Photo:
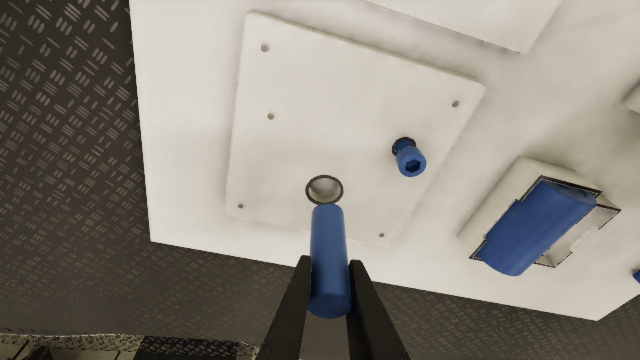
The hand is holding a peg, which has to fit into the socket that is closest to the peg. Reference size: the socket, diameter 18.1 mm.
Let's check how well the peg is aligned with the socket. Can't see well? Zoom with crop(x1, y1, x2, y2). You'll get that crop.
crop(230, 150, 430, 350)
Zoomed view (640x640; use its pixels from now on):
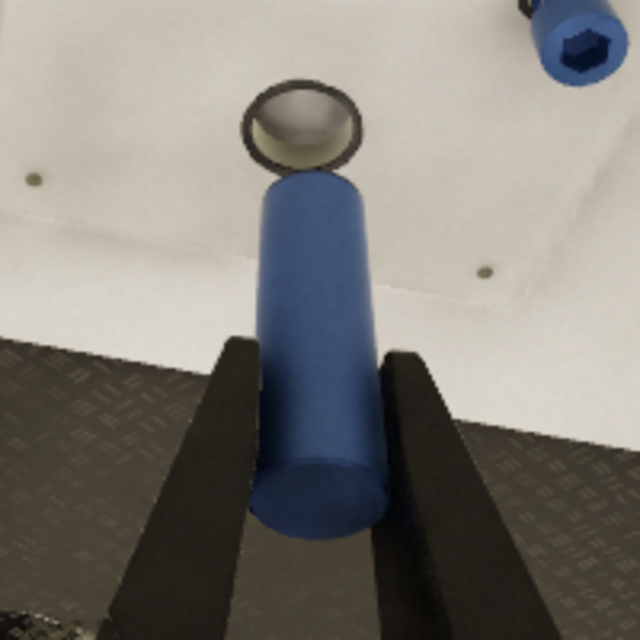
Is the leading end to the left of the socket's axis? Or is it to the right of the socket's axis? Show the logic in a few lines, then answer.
Leading end at (312,207), socket at (302,131)
Gap along the axis ≈ 24.3 mm
Pushed straight in, it lands at (309,114)
Its miss has a component of 7.5 px to the right
Scale that way ≈ 5.63 px/mm
Offset = 7.5 / 5.63 = 1.3 mm
Final answer: right
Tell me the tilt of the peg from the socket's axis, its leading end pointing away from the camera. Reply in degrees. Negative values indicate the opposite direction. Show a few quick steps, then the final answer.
If it were straight, the peg would be seen about 42° from end-on
It's seen about 42° from end-on
Its tail end leans 42 - 42 = 0°
Final answer: 0
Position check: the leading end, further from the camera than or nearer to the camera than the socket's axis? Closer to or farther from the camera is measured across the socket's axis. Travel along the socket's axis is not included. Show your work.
Leading end at (312,207), socket at (302,131)
Gap along the axis ≈ 24.3 mm
Pushed straight in, it lands at (309,114)
Its miss has a component of 16.9 px nearer to the camera
Scale that way ≈ 4.53 px/mm
Offset = 16.9 / 4.53 = 3.7 mm
Final answer: nearer
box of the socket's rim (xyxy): [251, 89, 353, 171]
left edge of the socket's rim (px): (251,133)
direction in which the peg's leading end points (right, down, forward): [0.01, -0.57, 0.82]
